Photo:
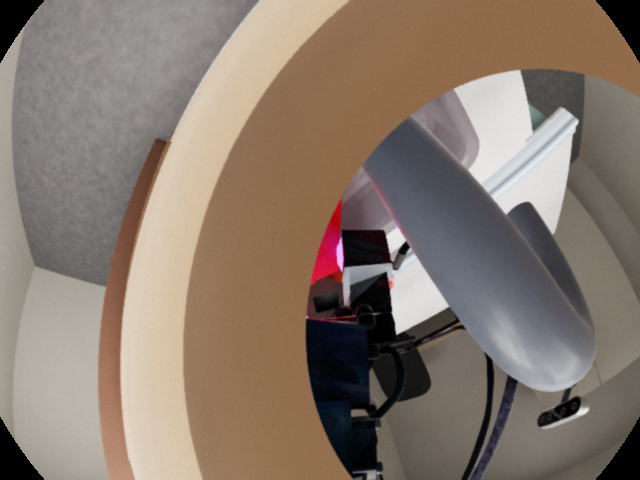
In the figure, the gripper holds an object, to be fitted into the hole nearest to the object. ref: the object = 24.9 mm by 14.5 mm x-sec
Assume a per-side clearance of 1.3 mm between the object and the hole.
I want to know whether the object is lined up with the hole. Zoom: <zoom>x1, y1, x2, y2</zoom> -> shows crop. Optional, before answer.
<zoom>280, 240, 380, 340</zoom>
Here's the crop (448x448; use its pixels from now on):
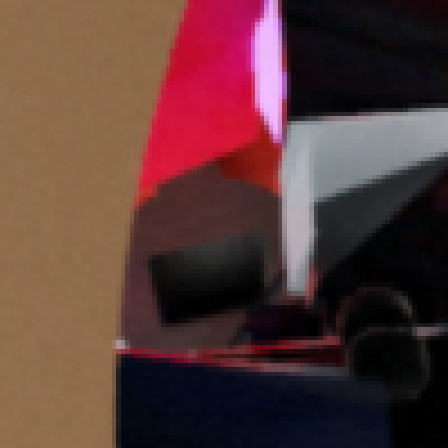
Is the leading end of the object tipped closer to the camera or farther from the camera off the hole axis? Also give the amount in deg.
0 degrees
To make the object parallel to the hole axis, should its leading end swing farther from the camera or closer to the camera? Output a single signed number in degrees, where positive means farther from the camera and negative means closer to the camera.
0
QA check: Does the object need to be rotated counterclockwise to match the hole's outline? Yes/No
No
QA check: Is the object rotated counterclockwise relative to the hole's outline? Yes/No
Yes
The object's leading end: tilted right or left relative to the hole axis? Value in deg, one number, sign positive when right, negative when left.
-1
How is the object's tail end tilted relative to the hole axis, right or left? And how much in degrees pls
1 degree right
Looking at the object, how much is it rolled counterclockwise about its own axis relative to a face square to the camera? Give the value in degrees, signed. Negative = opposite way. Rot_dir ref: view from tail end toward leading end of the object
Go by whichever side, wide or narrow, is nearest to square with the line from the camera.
21
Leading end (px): (175, 135)
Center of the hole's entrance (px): (214, 277)
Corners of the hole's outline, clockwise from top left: (145, 257), (264, 228), (285, 297), (162, 327)
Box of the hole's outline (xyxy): [145, 228, 285, 327]
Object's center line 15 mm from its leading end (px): (172, 90)
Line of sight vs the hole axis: 21 degrees
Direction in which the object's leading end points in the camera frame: [0.03, 0.57, 0.82]
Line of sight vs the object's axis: 28 degrees
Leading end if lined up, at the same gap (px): (204, 134)
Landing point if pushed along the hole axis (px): (192, 278)
